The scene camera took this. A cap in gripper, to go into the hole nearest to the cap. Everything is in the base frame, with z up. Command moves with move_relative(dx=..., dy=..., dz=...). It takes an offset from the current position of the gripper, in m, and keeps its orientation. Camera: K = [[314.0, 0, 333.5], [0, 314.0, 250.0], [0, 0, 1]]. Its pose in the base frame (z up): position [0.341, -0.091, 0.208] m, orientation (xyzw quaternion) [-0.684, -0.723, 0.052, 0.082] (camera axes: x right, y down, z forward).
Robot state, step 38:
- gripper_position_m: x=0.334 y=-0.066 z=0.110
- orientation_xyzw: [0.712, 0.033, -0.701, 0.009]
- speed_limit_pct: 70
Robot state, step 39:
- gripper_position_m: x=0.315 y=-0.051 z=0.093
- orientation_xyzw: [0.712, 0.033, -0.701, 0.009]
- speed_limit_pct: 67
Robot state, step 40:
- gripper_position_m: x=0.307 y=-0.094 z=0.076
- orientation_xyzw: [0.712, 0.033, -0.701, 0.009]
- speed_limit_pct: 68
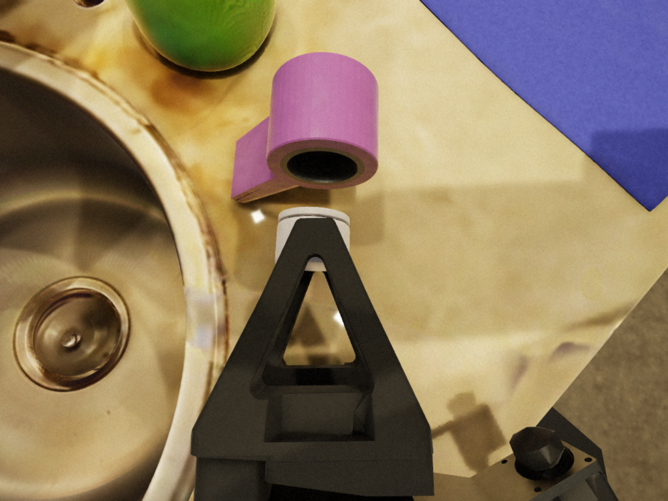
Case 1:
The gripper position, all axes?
x=0.307 y=-0.094 z=0.076

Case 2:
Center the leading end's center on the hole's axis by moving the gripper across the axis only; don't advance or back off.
move_relative(dx=0.000, dy=0.003, dz=-0.001)
